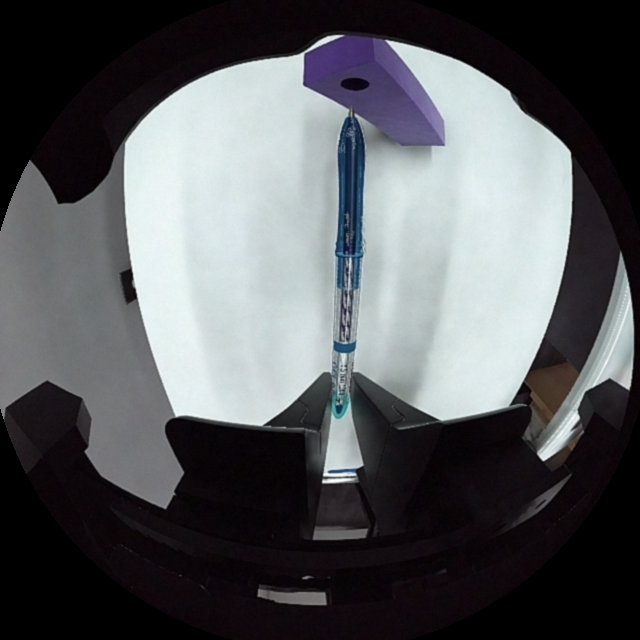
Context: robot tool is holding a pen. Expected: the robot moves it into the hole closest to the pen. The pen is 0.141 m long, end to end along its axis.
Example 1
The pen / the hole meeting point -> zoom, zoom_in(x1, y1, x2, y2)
zoom_in(270, 10, 450, 190)
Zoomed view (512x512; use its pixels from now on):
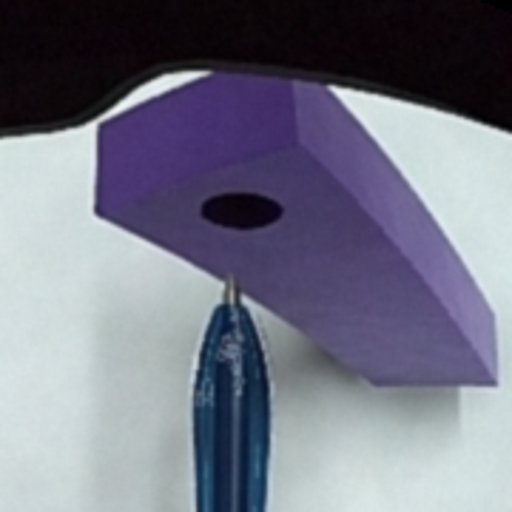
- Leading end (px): (230,272)
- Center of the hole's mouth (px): (242,212)
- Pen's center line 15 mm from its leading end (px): (231,377)
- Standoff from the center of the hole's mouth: 13 mm
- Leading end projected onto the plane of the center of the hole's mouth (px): (229,195)
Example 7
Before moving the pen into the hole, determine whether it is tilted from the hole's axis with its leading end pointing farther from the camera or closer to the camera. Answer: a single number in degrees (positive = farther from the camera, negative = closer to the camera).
-1
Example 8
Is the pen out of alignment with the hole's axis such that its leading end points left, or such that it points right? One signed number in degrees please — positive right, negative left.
0
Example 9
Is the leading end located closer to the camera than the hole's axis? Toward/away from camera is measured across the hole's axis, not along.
Yes
